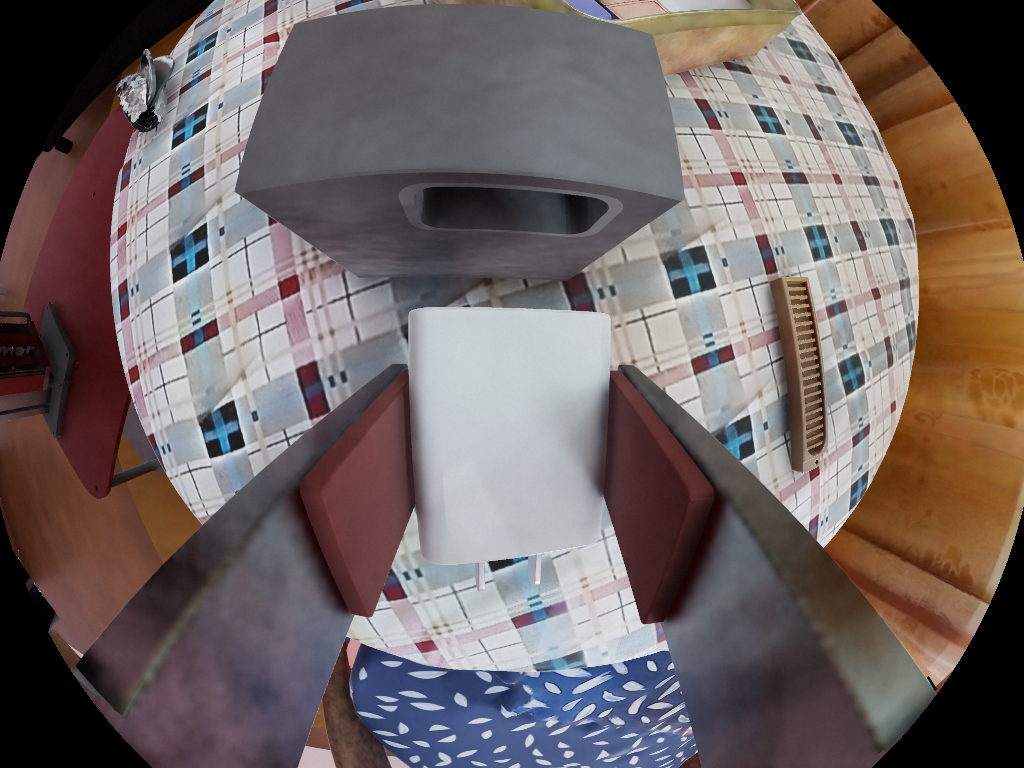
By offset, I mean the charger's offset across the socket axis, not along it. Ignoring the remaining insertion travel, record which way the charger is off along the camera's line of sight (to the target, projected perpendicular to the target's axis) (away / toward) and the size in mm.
Toward, 2.5 mm

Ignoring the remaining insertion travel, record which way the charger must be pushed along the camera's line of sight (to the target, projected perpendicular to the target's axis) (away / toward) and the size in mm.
Away, 2.5 mm
